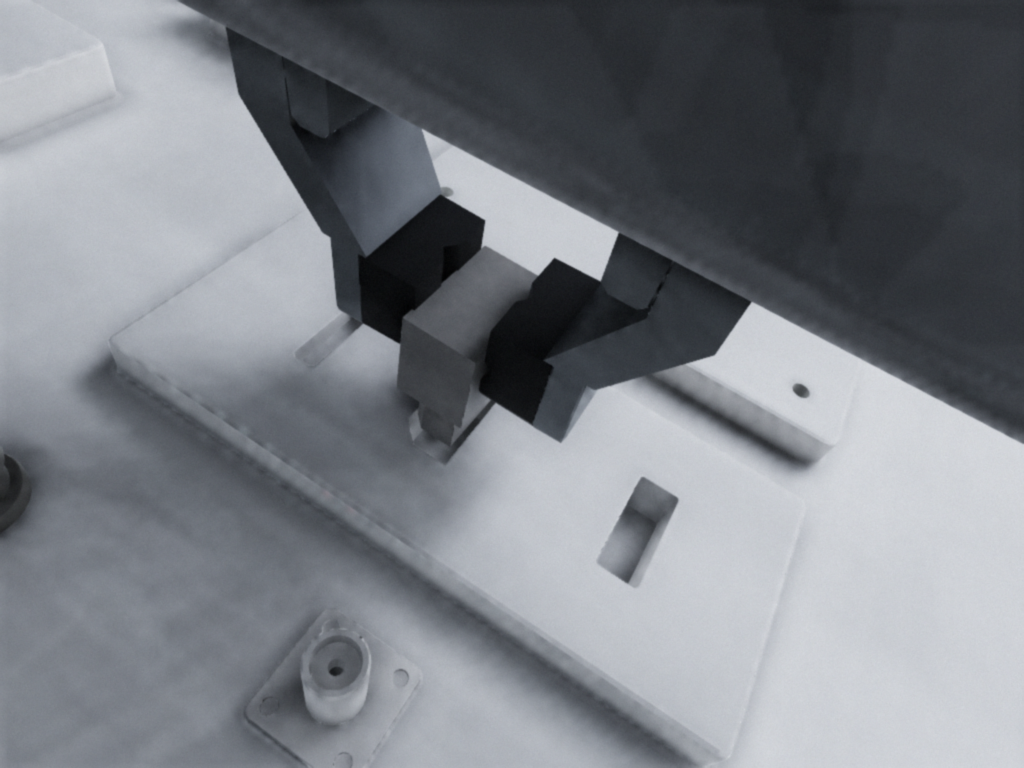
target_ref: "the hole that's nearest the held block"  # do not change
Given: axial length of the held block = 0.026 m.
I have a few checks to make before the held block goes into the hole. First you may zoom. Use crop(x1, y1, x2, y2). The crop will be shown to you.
crop(270, 240, 570, 540)
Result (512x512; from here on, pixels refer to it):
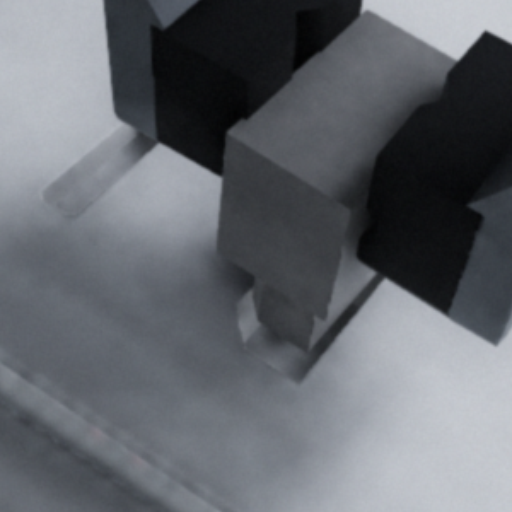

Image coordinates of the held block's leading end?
(321, 279)

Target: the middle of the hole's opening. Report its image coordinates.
(310, 294)

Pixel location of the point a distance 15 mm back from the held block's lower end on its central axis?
(341, 184)

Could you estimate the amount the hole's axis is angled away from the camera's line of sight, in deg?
35.5

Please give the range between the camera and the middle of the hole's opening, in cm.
11.5 cm

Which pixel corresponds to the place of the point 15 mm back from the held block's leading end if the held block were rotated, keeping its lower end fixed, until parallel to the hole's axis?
(343, 185)

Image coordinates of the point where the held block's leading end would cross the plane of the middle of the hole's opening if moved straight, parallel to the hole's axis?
(319, 285)

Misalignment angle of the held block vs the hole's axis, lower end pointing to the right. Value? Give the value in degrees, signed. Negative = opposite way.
0.8

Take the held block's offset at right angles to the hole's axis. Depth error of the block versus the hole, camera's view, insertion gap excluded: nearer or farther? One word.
farther

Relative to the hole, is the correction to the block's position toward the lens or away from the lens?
Toward the lens

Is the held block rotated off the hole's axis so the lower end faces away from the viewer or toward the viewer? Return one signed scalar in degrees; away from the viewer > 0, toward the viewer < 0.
-0.4

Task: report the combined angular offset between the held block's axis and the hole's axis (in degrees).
0.9
